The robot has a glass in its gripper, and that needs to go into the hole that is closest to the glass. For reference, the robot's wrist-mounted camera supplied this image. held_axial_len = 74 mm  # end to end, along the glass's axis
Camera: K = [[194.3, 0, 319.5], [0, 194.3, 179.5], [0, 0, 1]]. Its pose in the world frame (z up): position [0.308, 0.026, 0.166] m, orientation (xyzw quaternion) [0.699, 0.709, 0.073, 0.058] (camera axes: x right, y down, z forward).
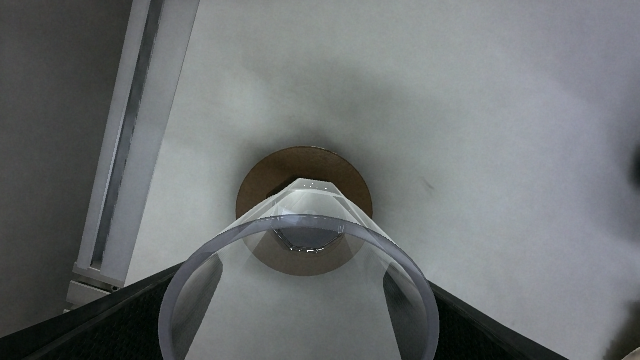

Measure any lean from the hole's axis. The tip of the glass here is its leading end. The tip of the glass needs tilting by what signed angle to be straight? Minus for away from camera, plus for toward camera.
-2°
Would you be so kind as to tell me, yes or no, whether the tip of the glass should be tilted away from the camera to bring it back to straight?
Yes
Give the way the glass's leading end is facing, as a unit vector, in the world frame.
[-0.03, 0.00, -1.00]
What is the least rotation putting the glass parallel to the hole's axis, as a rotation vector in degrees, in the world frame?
[0, -2, 0]
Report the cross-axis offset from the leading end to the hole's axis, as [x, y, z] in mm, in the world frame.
[0.4, -3.4, 0.0]
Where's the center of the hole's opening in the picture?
(304,215)
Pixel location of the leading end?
(309,217)
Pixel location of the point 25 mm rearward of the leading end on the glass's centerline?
(308,238)
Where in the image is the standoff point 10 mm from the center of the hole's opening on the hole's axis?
(303,222)
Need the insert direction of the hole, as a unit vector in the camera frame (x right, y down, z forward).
[-0.02, -0.19, 0.98]
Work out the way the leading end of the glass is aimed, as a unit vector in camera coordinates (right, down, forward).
[-0.02, -0.22, 0.98]
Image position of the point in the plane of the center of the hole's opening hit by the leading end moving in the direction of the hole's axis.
(310,215)
